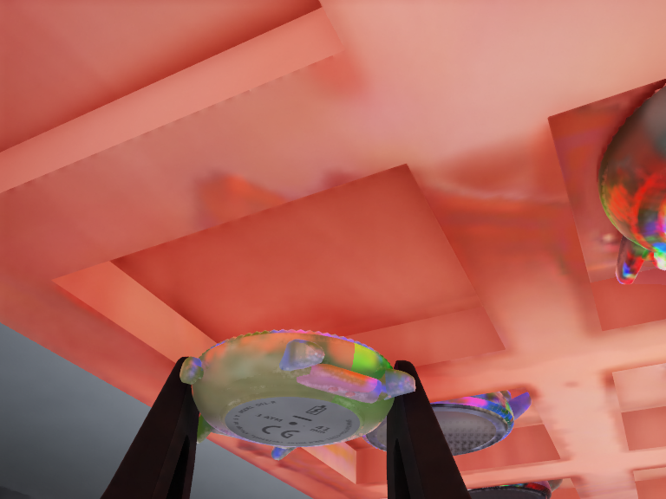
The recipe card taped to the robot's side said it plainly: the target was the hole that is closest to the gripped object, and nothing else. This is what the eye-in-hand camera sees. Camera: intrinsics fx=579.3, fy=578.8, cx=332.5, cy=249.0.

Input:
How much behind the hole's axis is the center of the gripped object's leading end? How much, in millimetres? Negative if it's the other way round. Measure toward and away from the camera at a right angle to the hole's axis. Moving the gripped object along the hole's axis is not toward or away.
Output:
19
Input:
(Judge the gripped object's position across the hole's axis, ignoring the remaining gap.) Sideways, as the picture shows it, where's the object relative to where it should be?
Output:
Too far right
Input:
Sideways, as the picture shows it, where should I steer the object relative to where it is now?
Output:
Further left
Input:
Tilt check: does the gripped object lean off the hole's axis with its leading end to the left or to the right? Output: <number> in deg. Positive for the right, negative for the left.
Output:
-1.0
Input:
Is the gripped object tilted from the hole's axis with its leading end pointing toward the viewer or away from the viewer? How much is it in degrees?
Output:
toward, 0.3°
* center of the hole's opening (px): [295, 316]
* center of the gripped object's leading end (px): [295, 373]
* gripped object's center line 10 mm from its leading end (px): [292, 418]
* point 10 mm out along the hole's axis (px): [291, 364]
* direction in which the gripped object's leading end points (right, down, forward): [0.00, -0.80, 0.61]
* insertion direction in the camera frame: [0.02, -0.79, 0.61]
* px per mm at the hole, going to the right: 5.2
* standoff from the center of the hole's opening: 3 mm
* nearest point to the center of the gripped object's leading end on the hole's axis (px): [294, 330]
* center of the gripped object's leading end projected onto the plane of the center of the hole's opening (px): [295, 360]
